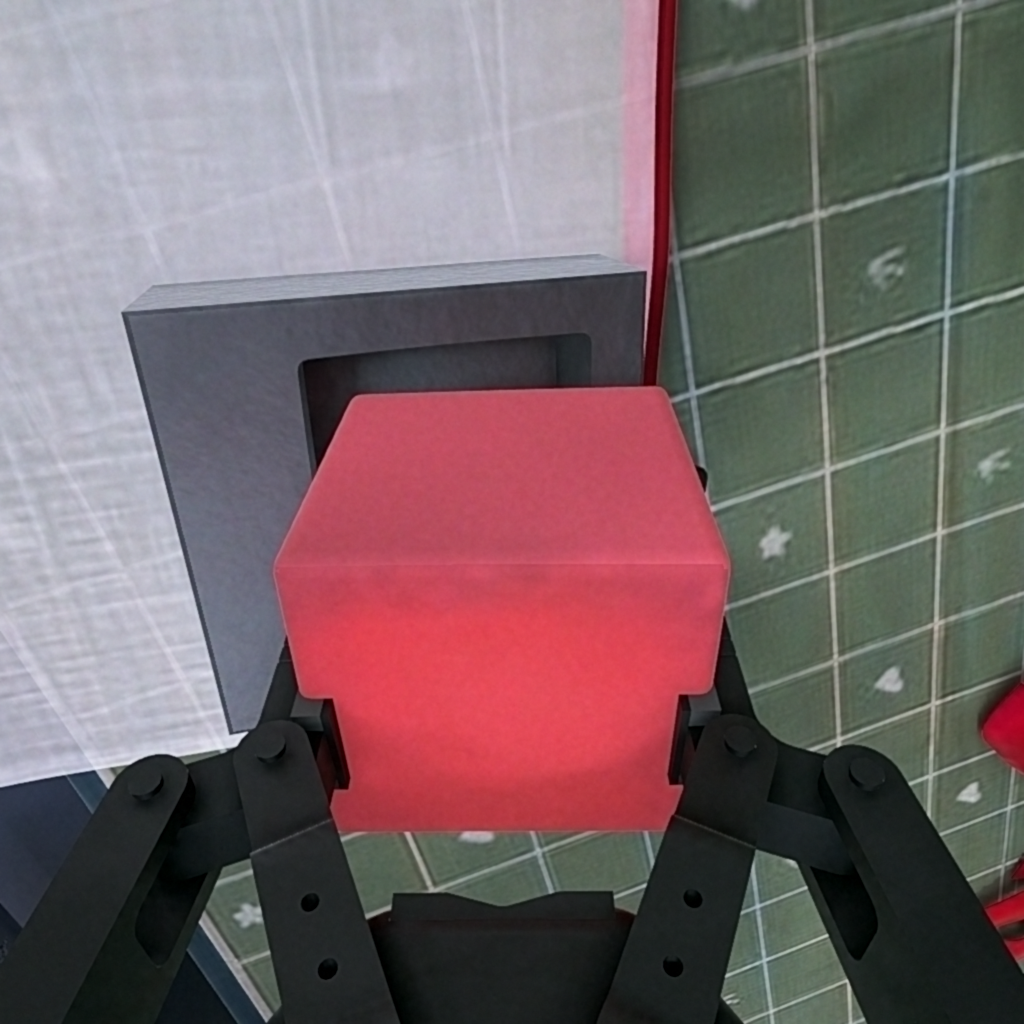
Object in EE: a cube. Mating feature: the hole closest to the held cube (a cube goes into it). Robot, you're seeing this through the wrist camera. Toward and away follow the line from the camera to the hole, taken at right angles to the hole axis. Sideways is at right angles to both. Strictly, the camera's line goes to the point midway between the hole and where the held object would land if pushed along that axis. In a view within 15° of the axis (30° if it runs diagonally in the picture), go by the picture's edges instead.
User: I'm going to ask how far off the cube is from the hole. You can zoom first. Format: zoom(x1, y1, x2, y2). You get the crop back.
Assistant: zoom(300, 130, 900, 730)
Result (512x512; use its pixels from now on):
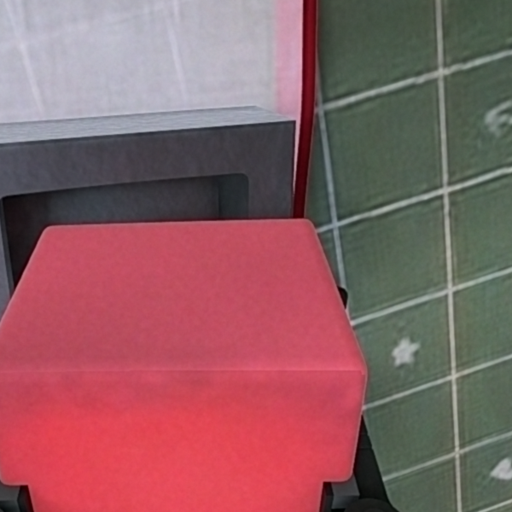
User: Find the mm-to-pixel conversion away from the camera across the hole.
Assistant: 2.8
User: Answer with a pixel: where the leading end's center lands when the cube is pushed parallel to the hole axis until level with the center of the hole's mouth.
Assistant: (159, 294)
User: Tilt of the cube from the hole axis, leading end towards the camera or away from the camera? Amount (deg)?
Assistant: Towards, 3°
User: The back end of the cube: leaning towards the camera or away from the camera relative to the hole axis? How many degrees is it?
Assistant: Away, 3°
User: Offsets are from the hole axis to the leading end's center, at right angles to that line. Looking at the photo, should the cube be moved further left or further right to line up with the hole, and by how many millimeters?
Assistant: Further left, 8.1 mm
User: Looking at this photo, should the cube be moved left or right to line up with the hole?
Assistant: It should be moved left.
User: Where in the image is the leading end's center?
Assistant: (177, 327)
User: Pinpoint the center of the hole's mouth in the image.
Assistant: (134, 298)
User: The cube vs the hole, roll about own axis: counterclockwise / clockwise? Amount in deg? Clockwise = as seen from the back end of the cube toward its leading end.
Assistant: 0°
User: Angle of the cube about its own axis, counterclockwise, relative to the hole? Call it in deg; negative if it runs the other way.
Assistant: 0
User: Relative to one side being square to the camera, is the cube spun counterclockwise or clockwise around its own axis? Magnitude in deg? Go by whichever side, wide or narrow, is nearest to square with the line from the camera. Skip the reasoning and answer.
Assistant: Counterclockwise, 2°
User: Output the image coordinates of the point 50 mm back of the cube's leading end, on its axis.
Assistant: (176, 448)
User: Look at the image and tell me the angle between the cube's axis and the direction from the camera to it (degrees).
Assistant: 34°
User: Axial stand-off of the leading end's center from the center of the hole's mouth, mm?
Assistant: 25.8 mm
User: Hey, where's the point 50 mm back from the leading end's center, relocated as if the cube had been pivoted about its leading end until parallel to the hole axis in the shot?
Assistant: (227, 418)
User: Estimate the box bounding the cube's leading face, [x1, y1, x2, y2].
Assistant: [39, 216, 310, 417]
